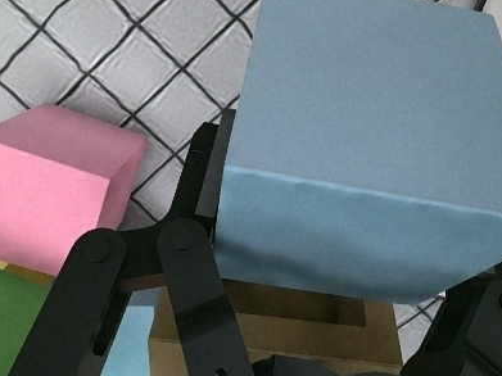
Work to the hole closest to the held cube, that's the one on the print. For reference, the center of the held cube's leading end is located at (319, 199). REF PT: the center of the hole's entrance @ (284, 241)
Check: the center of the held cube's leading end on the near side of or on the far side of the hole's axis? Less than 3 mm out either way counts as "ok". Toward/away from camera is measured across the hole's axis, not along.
near side
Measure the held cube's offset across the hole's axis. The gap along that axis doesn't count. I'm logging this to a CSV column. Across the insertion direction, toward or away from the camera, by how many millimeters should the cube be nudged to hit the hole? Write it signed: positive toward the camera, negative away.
-13.1
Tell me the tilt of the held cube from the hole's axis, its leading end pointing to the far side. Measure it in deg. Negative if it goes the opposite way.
12
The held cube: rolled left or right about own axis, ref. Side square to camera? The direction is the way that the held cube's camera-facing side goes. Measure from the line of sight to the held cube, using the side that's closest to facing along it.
right
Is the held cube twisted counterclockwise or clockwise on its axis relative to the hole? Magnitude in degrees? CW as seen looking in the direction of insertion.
clockwise, 2 degrees
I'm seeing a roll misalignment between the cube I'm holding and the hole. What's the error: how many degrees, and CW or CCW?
2° CW
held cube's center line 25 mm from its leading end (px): (337, 165)
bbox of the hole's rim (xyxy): [191, 173, 366, 328]
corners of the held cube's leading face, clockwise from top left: (244, 112), (399, 141), (415, 309), (209, 277)
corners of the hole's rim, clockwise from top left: (220, 173), (350, 194), (366, 328), (191, 307)
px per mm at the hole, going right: 2.0
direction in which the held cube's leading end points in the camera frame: [-0.18, 0.58, 0.79]
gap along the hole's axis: 53.2 mm
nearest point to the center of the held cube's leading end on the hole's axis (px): (308, 169)
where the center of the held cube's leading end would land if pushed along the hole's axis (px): (291, 269)
